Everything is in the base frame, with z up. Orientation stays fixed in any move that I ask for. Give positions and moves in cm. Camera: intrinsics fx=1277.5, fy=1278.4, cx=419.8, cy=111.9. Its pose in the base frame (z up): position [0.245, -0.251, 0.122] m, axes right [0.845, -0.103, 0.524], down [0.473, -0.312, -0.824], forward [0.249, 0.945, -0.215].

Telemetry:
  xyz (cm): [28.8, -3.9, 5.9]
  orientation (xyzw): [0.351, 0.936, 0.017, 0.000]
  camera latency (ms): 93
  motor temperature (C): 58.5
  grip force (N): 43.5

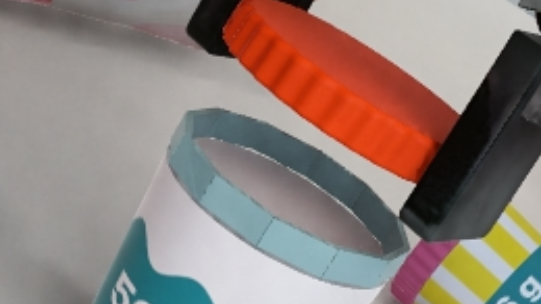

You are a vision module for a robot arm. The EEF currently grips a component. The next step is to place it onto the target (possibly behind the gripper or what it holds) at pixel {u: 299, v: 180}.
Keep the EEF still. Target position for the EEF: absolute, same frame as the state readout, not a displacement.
[28.8, -3.9, 5.9]
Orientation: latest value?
[0.351, 0.936, 0.017, 0.000]
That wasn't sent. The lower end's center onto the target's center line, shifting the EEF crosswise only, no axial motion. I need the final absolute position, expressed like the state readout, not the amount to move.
[28.6, -4.3, 5.9]
